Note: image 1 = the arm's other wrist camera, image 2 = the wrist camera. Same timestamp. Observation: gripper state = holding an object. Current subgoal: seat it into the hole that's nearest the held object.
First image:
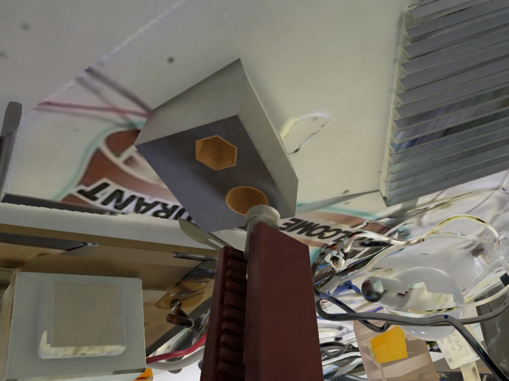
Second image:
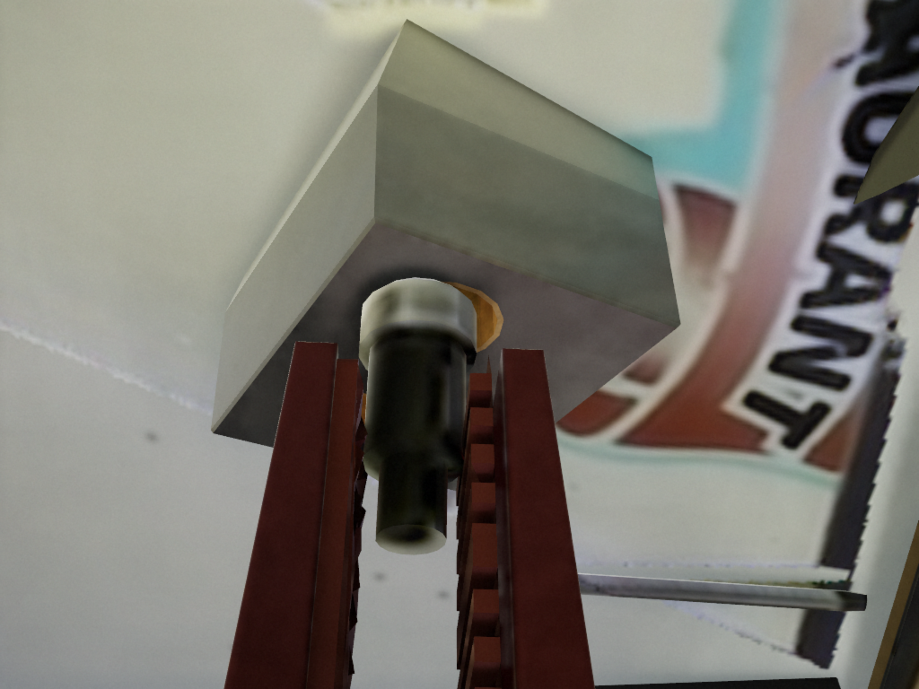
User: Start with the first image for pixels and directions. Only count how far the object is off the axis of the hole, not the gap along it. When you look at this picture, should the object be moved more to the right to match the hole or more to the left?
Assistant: left
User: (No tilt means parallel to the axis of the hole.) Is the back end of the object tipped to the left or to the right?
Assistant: right
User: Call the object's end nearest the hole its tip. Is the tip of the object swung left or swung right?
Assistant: It's swung left.
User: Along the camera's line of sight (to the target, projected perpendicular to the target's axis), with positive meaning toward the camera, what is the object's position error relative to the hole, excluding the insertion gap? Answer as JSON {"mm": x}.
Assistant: {"mm": -2.1}
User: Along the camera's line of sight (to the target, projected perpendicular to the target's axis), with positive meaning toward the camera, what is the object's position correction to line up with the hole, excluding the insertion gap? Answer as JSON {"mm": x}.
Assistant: {"mm": 2.1}
